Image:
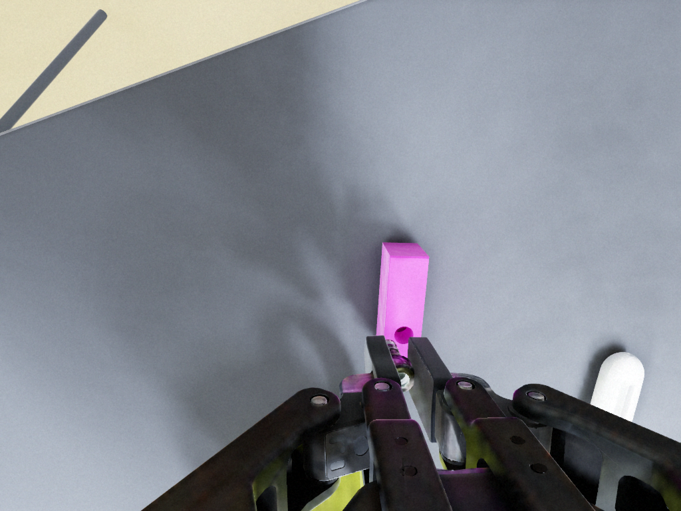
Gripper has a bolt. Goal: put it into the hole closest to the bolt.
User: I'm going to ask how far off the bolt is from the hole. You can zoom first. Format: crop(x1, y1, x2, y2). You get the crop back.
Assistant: crop(330, 300, 430, 400)
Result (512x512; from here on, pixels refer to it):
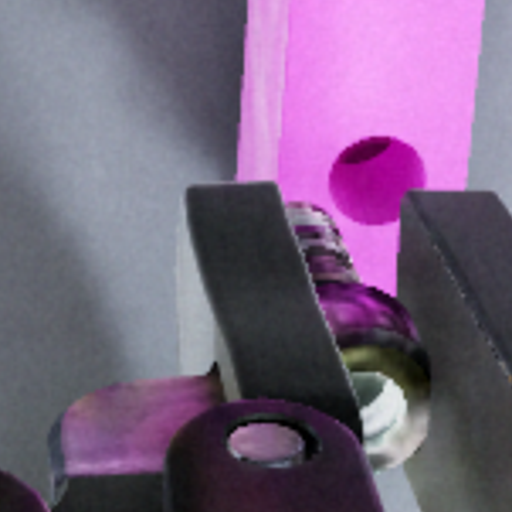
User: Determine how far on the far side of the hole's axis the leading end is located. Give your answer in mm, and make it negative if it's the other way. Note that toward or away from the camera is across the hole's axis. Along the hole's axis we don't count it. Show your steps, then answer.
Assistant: Leading end at (293, 242), hole at (377, 180)
Gap along the axis ≈ 5.1 mm
Pushed straight in, it lands at (284, 213)
Its miss has a component of 0.8 px away from the camera
Scale that way ≈ 10.37 px/mm
Offset = 0.8 / 10.37 = 0.1 mm
Final answer: +0.1
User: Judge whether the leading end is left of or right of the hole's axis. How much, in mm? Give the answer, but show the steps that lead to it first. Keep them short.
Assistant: Leading end at (293, 242), hole at (377, 180)
Gap along the axis ≈ 5.1 mm
Pushed straight in, it lands at (284, 213)
Its miss has a component of 98.2 px left
Scale that way ≈ 11.56 px/mm
Offset = 98.2 / 11.56 = 8.5 mm
Final answer: left, 8.5 mm
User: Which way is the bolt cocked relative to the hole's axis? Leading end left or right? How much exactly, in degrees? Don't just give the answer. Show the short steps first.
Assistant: Leading end at (293, 242)
10 mm back along its center line: (319, 307)
If it were straight, that would be at (312, 305)
The difference has a component of 5.2 px right
At about 12.53 px/mm, that's 5.2 / 12.53 = 0.4 mm
Its rear end leans asin(0.4 / 10) = 2° that way, so its leading end points left
Final answer: left, 2°
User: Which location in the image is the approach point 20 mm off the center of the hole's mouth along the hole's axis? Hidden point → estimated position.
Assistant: (426, 302)
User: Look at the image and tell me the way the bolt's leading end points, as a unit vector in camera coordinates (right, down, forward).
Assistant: [-0.09, -0.30, 0.95]
